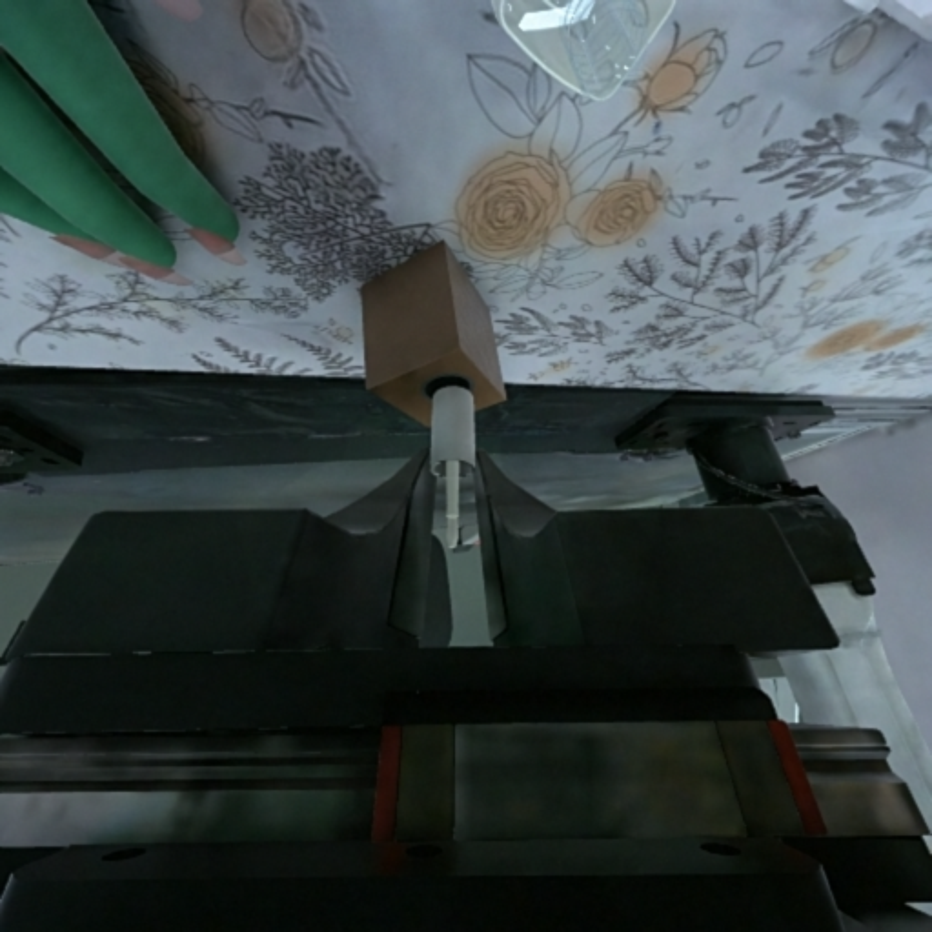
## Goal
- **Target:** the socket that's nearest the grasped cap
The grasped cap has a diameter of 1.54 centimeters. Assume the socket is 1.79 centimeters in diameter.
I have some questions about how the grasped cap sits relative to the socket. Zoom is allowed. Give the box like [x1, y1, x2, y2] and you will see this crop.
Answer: [350, 320, 580, 550]
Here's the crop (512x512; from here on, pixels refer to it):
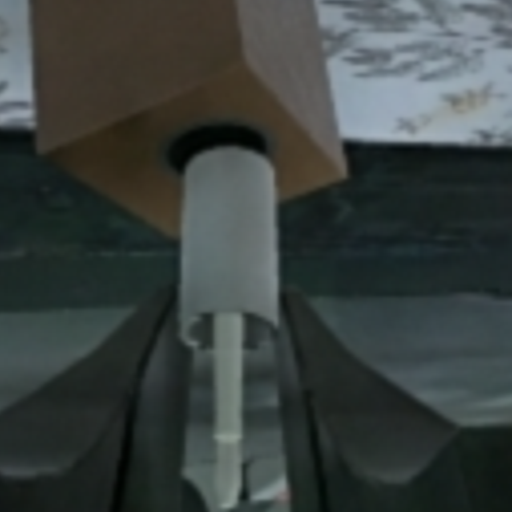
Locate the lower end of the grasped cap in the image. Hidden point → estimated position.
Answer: [229, 173]
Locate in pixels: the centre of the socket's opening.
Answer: [217, 152]
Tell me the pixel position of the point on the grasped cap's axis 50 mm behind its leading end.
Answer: [227, 454]
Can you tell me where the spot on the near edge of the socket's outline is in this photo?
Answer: [213, 124]
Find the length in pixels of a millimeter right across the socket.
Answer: 5.7
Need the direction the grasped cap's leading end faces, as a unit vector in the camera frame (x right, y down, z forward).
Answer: [-0.01, -0.90, 0.44]
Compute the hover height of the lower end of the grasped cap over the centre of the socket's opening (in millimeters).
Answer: 5.3 mm
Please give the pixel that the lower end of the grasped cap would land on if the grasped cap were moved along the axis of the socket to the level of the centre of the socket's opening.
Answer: [226, 146]
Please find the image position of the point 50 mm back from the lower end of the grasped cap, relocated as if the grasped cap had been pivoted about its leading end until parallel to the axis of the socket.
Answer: [268, 461]
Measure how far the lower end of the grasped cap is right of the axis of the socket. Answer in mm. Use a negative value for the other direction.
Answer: 1.7
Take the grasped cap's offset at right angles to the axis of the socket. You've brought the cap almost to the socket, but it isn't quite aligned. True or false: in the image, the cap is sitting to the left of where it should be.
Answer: False
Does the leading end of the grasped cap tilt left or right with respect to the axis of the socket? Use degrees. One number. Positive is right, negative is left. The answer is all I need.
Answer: 7
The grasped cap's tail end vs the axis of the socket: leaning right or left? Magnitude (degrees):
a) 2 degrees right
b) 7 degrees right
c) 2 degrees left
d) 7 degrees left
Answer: d
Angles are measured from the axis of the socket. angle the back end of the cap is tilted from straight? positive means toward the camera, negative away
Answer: +7°
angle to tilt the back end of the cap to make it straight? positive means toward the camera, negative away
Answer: -7°
